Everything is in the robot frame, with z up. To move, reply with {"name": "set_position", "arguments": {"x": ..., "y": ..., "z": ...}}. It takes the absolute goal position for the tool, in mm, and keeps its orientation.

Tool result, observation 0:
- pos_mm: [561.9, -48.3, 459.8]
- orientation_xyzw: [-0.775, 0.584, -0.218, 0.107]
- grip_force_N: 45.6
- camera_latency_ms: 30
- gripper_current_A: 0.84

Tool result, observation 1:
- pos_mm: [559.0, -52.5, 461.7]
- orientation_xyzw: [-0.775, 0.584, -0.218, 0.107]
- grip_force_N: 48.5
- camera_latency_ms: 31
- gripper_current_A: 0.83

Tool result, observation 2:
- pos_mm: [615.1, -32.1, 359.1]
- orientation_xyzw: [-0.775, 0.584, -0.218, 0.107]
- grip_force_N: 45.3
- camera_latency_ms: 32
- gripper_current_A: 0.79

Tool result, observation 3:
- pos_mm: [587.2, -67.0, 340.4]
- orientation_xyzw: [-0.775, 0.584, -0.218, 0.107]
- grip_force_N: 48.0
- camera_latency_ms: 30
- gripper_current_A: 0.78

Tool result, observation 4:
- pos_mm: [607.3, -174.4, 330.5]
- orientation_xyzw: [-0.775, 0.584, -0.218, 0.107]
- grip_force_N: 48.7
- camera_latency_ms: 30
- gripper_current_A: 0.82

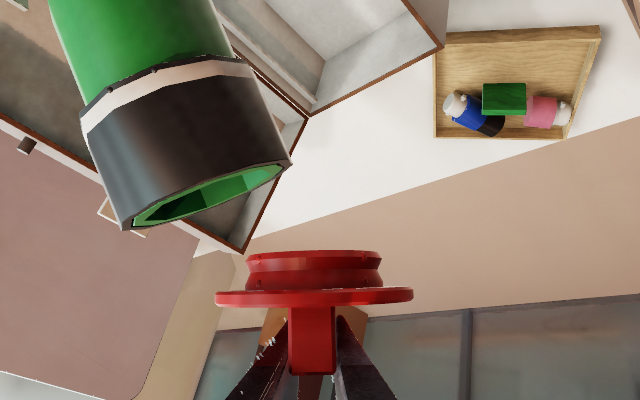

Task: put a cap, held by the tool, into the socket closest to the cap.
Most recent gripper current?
0.82 A

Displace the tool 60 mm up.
{"name": "set_position", "arguments": {"x": 607.3, "y": -174.4, "z": 390.5}}
